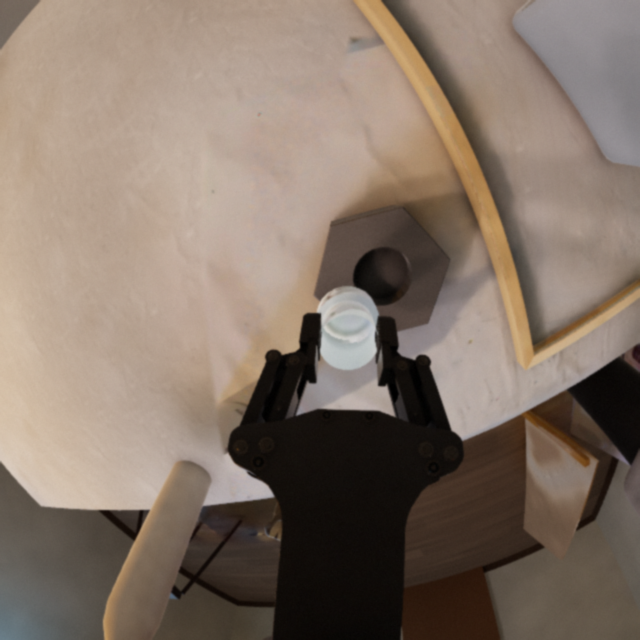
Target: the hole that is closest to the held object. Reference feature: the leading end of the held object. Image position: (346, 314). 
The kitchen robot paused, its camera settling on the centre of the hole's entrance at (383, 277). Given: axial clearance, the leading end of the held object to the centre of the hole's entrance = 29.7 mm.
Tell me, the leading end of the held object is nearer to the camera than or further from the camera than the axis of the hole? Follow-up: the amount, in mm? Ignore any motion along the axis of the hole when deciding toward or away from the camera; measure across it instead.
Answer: 9 mm further

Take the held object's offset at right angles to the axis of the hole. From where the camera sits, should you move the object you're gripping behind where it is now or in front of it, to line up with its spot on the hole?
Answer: In front

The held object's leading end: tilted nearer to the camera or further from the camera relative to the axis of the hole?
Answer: further

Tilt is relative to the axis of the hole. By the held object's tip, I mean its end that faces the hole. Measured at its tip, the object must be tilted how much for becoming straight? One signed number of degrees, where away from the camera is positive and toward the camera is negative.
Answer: -3°

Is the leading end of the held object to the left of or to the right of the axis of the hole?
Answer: left

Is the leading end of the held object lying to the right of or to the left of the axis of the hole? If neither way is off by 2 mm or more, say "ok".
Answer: left
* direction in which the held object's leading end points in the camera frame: [0.06, -0.33, 0.94]
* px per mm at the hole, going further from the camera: 1.4
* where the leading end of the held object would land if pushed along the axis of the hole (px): (345, 299)
